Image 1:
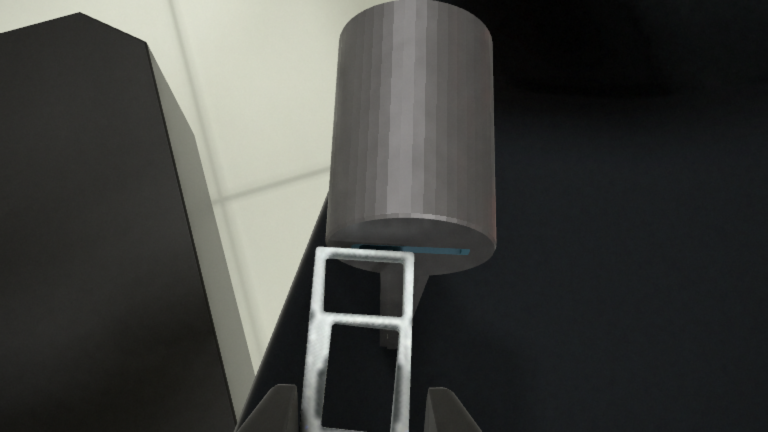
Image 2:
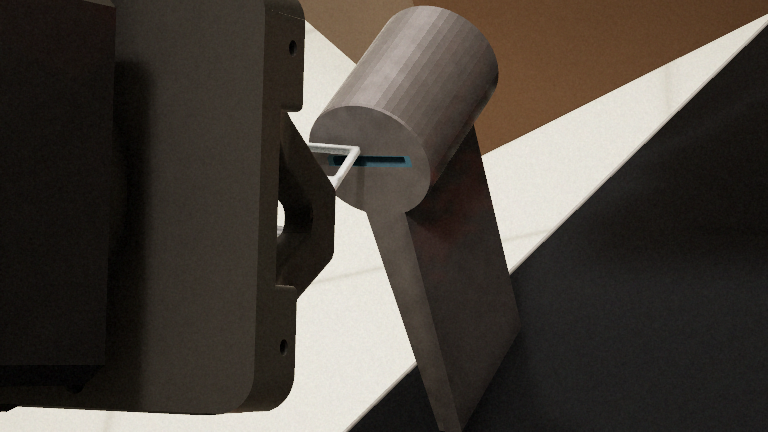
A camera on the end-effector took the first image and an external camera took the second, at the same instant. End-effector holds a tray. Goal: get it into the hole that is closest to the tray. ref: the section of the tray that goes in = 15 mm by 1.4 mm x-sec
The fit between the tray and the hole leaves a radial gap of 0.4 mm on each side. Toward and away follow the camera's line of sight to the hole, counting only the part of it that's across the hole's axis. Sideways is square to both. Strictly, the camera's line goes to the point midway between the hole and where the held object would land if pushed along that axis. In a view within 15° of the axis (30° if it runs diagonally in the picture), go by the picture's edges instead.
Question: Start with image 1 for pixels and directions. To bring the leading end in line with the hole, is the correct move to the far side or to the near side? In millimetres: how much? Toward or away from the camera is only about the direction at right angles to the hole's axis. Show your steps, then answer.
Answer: Image 1: leading end at [365, 249], hole at [410, 249]
Image 2: leading end at [326, 145], hole at [369, 161]
Let g be the gap along the axis, d the offset away from image 1's camera, and s the offset to the right in image 1
s ≈ -6.9 mm
In image 1 it looks 0.2 mm out along the axis: 0.94 g + 0.34 d + 0.01 s = 0.2
In image 2 it looks -8.5 mm across the axis (right is positive): 0.7 d + 0.72 s = -8.5
Solving: g = 2.1 mm, d = -5.0 mm
=> 5.0 mm to the far side
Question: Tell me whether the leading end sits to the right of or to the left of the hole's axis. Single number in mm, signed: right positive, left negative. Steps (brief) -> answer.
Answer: Leading end at [365, 249], hole at [410, 249]
Gap along the axis ≈ 2.1 mm
Pushed straight in, it lands at [365, 236]
Its miss has a component of 45.1 px left
Scale that way ≈ 6.56 px/mm
Offset = 45.1 / 6.56 = 6.9 mm
=> -6.9
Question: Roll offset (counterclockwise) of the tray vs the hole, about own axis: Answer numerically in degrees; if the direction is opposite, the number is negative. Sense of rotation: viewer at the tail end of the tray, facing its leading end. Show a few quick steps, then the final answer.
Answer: Across its leading end, its midline runs from [315, 245] to [413, 252]
Matched to the hole, that would run from [315, 247] to [414, 251]
So it's rolled about 5° clockwise
=> -5
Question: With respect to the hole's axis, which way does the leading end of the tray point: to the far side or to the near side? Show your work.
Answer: Leading end at [365, 249]
20 mm back along its center line: [358, 385]
If it were straight, that would be at [358, 384]
The difference has a component of 0.8 px to the far side
At about 1.34 px/mm, that's 0.8 / 1.34 = 0.6 mm
Its tail end leans asin(0.6 / 20) = 2° that way, so its leading end points to the near side
=> near side
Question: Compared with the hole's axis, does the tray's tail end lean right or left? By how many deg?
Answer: 0°
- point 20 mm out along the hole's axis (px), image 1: [407, 378]
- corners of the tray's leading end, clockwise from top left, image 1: [315, 244], [414, 251], [413, 254], [315, 247]
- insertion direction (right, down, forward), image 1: [0.04, -0.92, 0.38]
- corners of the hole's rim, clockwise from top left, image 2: [331, 155], [403, 156], [406, 166], [334, 165]
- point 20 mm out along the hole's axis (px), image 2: [328, 219]
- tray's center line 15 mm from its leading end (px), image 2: [296, 190]
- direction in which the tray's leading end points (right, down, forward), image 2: [0.37, -0.60, 0.71]
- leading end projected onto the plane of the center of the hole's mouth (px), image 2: [331, 139]
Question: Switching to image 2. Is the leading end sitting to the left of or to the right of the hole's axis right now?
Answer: left
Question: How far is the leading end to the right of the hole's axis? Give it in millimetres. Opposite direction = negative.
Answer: -8.5
